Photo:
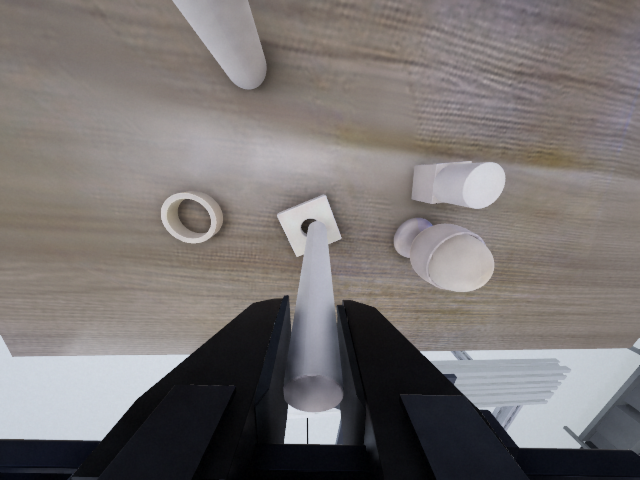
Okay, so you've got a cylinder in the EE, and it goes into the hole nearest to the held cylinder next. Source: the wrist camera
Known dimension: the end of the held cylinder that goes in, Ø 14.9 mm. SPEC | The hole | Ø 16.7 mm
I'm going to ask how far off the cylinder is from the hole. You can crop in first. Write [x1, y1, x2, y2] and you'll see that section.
[260, 180, 360, 280]
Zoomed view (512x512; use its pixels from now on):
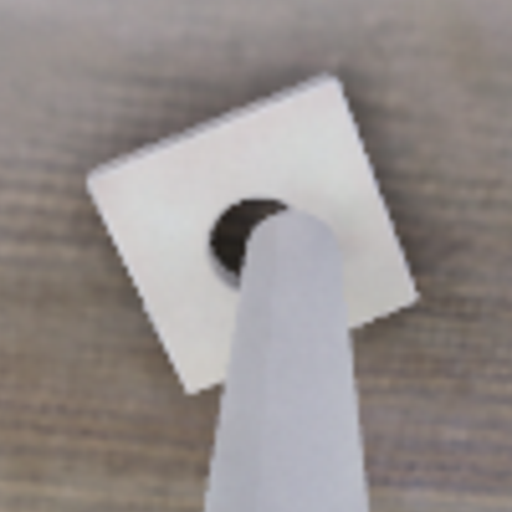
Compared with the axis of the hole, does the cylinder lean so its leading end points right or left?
Right
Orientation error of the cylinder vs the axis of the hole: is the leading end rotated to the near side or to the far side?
Near side
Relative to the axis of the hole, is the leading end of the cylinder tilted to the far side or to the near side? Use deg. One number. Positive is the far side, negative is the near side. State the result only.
-2
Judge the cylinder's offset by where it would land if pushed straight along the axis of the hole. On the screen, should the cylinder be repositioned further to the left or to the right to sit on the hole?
It should be repositioned further to the left.
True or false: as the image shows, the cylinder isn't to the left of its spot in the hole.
True
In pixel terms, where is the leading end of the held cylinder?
(293, 255)
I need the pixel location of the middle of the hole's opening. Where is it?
(259, 246)
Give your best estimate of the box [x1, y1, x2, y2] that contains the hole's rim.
[209, 197, 307, 293]
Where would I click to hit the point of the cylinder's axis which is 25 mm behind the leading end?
(289, 319)
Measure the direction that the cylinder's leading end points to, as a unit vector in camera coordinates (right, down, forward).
[0.01, -0.39, 0.92]
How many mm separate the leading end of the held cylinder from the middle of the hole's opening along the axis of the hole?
Hard to tell from this far: about 3 to 21 mm. A closer look would help.
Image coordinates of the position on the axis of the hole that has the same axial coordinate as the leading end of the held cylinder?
(265, 276)
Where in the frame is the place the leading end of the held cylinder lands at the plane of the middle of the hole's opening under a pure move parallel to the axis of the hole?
(284, 227)
